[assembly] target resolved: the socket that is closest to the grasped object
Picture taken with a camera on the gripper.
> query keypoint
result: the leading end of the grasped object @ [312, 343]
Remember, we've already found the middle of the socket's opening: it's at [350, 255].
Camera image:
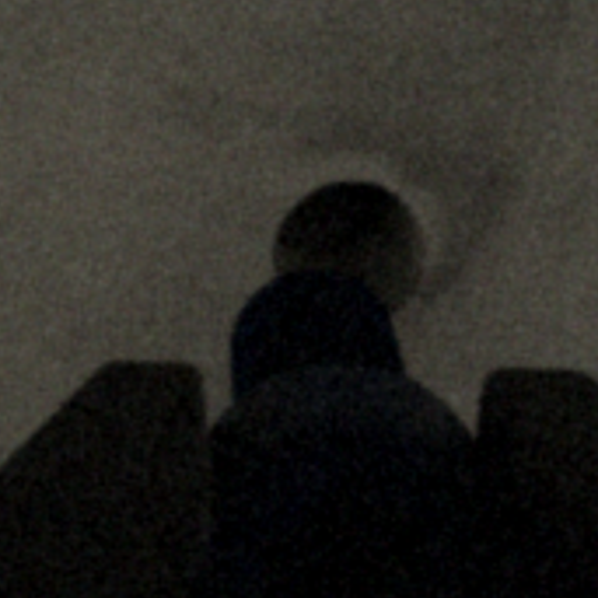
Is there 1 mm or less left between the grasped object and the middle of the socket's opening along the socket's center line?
No
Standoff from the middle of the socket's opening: 26 mm
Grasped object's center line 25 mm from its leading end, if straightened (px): [380, 555]
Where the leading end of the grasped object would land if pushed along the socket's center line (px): [264, 195]

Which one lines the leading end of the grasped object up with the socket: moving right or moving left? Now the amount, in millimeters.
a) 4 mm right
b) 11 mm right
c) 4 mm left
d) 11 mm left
a

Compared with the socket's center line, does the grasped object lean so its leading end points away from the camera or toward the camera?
Away

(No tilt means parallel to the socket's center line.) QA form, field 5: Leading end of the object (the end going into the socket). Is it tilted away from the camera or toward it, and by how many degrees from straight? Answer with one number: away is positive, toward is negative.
2°

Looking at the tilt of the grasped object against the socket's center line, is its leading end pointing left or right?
Right

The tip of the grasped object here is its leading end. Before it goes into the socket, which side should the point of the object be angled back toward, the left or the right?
It should be angled back toward the left.

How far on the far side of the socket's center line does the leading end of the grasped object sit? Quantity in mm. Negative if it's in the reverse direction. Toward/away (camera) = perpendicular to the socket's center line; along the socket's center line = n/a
-5

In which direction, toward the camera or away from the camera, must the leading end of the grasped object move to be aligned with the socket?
Away
